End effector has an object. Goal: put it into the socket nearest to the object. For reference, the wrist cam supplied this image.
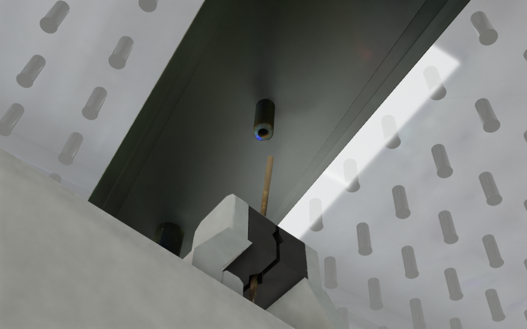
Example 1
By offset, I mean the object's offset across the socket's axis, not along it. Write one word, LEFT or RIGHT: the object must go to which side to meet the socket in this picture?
LEFT

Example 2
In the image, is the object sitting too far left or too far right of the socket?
Right

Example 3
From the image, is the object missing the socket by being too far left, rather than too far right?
No

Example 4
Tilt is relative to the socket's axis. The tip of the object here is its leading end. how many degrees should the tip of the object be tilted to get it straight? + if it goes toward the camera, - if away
-2°

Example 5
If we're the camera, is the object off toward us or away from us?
away from us

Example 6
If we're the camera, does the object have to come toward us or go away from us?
toward us

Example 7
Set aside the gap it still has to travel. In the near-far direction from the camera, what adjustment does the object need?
Move it nearer the camera.

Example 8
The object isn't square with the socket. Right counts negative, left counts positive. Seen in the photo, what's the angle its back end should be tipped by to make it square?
-2°

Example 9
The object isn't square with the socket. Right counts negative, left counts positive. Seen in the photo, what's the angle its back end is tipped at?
2°
